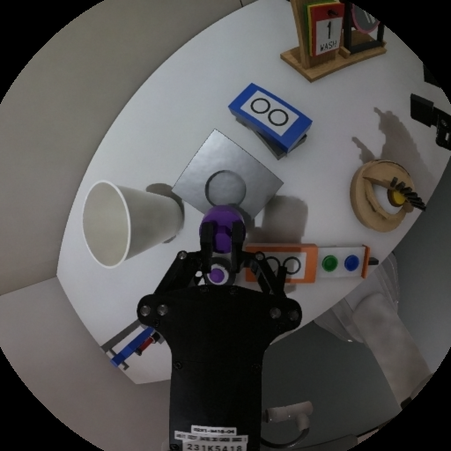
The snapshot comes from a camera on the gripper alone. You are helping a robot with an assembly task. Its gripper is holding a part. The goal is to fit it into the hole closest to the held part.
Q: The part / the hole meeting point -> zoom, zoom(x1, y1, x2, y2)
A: zoom(150, 150, 280, 280)
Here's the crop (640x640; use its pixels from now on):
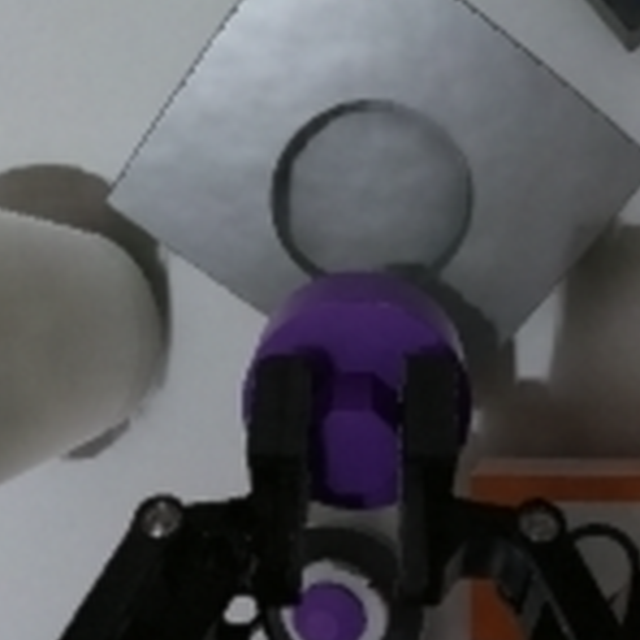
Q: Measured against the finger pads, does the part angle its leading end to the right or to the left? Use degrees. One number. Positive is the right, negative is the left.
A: 0
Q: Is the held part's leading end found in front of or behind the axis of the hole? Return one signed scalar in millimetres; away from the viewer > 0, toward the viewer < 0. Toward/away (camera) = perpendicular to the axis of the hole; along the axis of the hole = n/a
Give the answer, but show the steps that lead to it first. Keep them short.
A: Leading end at (359, 370), hole at (371, 200)
Gap along the axis ≈ 26.0 mm
Pushed straight in, it lands at (363, 322)
Its miss has a component of 122.5 px away from the viewer
Scale that way ≈ 4.68 px/mm
Offset = 122.5 / 4.68 = 26.2 mm
Answer: 26.2
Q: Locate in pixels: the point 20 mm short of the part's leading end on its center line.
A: (356, 417)
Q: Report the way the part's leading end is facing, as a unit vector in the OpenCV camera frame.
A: [0.01, -0.38, 0.93]
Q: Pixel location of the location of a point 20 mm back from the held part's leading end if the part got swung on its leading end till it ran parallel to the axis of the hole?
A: (355, 418)
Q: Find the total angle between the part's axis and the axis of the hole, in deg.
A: 1
